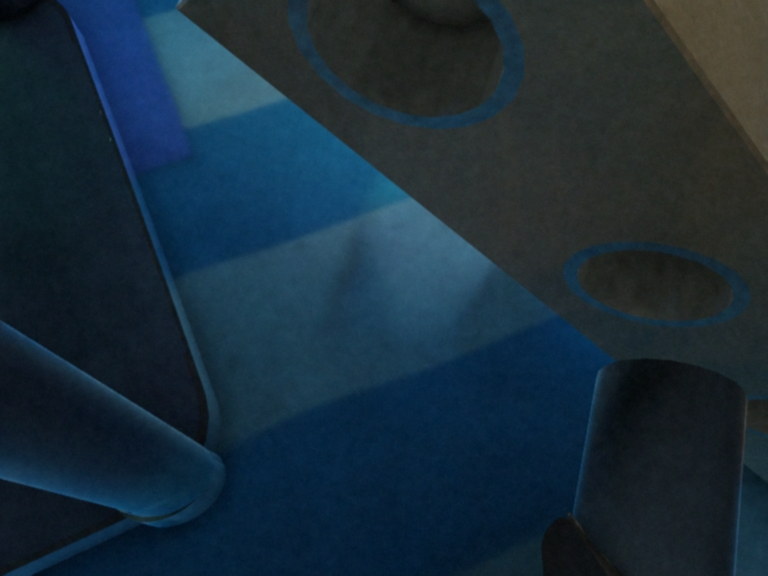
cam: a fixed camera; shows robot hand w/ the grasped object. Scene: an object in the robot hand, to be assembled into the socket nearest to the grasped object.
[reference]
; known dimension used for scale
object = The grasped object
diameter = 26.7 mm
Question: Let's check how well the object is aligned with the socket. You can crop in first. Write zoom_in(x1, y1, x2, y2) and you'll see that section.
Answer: zoom_in(338, 140, 768, 570)
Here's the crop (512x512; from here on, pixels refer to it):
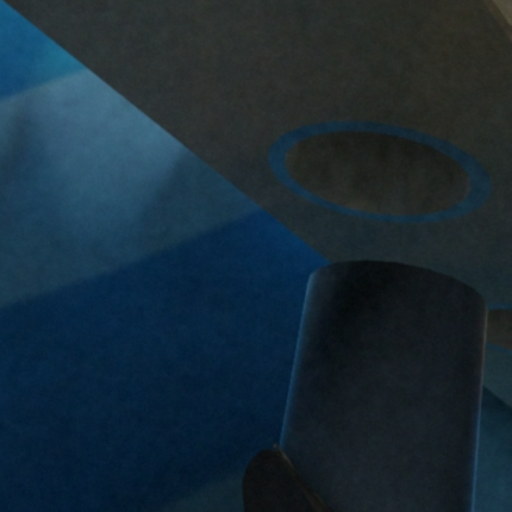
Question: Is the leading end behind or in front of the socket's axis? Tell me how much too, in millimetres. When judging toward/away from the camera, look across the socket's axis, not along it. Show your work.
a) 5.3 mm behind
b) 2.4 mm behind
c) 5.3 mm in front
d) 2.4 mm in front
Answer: Leading end at (393, 297), socket at (373, 176)
Gap along the axis ≈ 18.4 mm
Pushed straight in, it lands at (411, 196)
Its miss has a component of 14.0 px away from the viewer
Scale that way ≈ 2.65 px/mm
Offset = 14.0 / 2.65 = 5.3 mm
So: a
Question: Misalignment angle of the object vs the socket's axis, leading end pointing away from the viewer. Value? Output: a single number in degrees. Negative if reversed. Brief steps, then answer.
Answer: If it were straight, the object would be seen about 70° from end-on
It's seen about 67° from end-on
Its rear end leans 70 - 67 = 3° toward the viewer, so its leading end points away from the viewer
So: +3
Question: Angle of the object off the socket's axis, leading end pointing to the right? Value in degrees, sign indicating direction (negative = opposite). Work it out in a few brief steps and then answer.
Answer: Leading end at (393, 297)
20 mm back along its center line: (378, 418)
If it were straight, that would be at (372, 419)
The difference has a component of 5.4 px to the right
At about 7.2 px/mm, that's 5.4 / 7.2 = 0.8 mm
Its rear end leans asin(0.8 / 20) = 2° that way, so its leading end points to the left
So: -2
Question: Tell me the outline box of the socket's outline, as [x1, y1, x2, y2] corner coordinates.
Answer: [285, 130, 471, 215]
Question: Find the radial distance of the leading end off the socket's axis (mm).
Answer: 8.3
